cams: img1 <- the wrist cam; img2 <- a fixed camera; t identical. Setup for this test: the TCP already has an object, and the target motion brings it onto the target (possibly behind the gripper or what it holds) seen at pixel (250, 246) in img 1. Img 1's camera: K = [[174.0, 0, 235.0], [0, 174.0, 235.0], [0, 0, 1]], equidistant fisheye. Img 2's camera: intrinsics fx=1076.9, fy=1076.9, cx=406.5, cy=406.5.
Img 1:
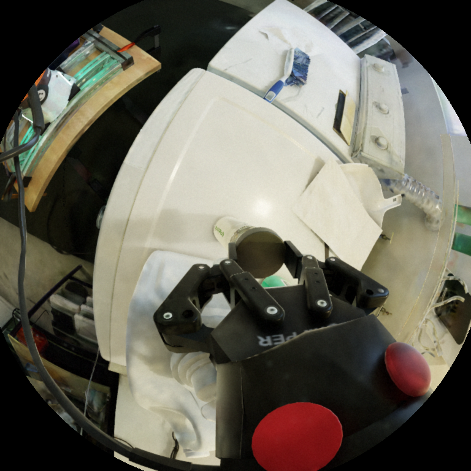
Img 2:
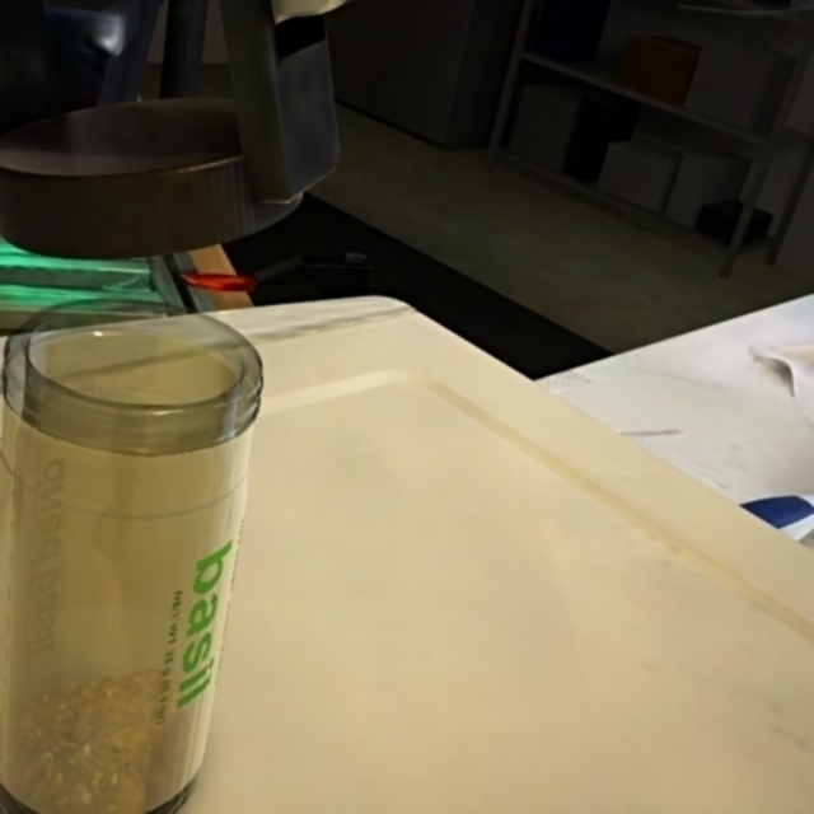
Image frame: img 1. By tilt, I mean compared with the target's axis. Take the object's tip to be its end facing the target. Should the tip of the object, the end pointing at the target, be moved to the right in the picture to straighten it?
No

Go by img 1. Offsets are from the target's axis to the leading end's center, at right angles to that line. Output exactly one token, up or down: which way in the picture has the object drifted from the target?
up

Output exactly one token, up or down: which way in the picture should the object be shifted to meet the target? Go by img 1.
down

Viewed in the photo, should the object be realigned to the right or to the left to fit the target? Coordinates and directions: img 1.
Right

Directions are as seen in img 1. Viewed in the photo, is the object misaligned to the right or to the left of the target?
Left

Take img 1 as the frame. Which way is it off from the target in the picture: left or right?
Left

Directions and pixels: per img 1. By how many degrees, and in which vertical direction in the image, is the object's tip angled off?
6° up

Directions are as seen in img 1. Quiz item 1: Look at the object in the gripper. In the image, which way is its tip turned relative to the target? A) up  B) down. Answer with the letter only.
A

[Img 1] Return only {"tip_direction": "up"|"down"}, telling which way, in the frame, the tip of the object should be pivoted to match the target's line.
{"tip_direction": "down"}
